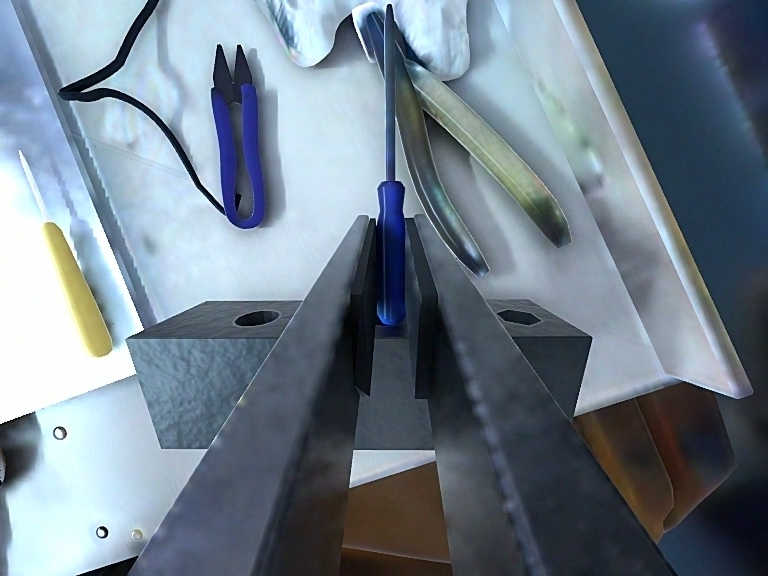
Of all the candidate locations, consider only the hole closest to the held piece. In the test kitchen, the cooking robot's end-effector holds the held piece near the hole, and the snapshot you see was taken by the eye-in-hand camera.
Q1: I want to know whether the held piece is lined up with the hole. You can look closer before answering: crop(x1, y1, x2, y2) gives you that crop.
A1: crop(310, 230, 460, 380)
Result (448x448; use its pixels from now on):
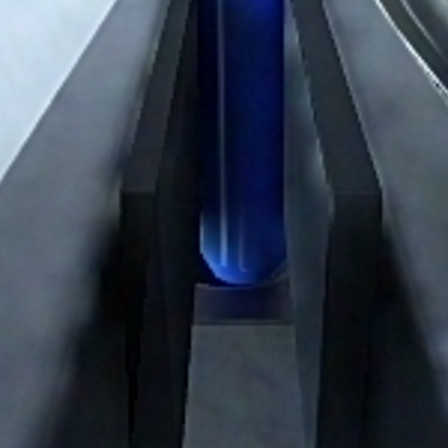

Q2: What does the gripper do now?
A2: Shift the held piece 2.1 mm left and 5.4 mm farther from the camera. Then push it straight in.

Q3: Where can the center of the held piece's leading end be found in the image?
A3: (245,271)

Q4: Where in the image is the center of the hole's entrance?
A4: (229,261)

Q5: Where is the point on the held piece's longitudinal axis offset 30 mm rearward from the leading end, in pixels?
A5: (243,39)

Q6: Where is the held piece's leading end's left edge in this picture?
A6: (207,271)

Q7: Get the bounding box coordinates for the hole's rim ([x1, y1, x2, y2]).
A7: [168, 239, 290, 286]

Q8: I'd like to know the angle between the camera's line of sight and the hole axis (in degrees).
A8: 67.2°

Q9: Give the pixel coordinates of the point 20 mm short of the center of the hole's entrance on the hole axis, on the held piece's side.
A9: (228,118)

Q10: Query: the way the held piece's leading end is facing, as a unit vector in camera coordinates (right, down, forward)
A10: [0.01, 0.96, 0.29]

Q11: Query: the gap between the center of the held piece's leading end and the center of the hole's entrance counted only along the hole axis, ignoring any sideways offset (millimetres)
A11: 0.8 mm

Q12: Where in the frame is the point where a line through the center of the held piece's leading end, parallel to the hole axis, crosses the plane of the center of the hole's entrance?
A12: (245,277)
